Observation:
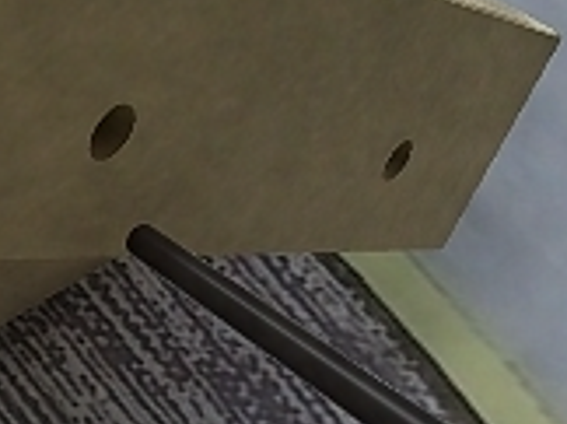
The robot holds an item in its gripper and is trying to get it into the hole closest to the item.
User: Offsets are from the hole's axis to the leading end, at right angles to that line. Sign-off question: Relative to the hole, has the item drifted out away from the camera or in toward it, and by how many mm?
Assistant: Out away from the camera, 8.3 mm

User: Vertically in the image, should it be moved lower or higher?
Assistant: Higher

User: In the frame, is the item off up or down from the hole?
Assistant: down

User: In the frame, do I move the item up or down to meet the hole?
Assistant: up
